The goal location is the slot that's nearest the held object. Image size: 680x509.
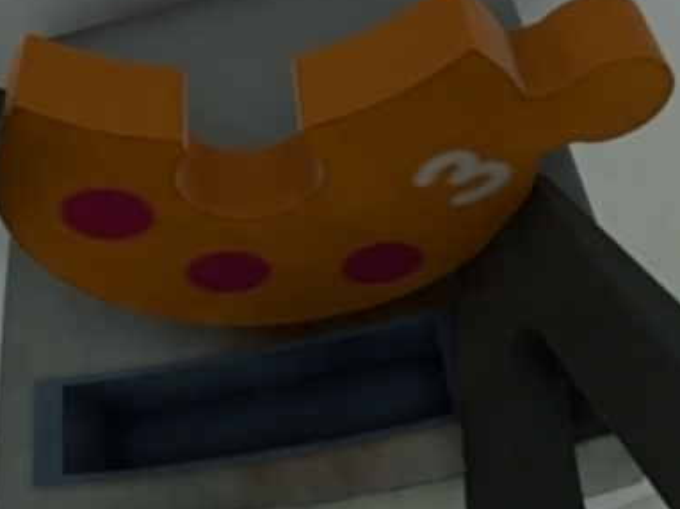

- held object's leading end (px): [335, 284]
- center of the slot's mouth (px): [242, 405]
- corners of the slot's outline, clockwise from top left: [62, 385], [433, 317], [454, 413], [61, 476]
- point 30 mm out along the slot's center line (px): [127, 295]
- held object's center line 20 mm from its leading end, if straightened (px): [286, 196]
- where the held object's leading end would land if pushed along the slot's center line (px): [339, 292]
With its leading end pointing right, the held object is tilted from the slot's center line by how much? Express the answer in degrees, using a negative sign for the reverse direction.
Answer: 2
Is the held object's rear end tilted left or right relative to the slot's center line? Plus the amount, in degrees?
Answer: 2° left
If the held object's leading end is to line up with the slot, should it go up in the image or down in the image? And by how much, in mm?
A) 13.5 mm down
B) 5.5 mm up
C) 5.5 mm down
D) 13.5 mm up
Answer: A
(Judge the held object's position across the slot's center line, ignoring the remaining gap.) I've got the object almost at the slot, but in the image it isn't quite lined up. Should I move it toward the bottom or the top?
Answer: bottom
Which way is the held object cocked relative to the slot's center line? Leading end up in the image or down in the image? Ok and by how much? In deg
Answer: 1° down
